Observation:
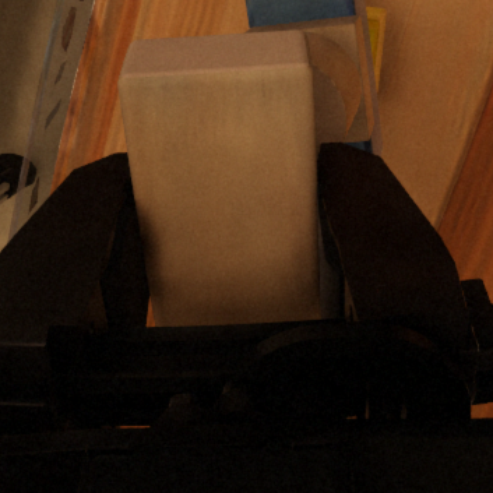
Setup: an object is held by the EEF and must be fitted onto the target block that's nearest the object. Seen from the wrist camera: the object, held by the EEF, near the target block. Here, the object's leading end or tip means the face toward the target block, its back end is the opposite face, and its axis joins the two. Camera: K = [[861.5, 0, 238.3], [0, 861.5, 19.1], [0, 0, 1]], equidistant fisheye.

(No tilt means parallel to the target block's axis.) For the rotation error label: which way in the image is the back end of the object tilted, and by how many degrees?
Right, 14°
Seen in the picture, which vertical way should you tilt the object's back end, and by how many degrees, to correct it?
Up, 13°
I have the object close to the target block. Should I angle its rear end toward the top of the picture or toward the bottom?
Top
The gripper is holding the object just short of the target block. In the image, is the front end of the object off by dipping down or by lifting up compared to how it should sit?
up
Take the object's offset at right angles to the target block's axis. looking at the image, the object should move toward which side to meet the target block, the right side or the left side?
the right side
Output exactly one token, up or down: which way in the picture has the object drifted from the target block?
down
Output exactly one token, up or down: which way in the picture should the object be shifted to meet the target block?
up
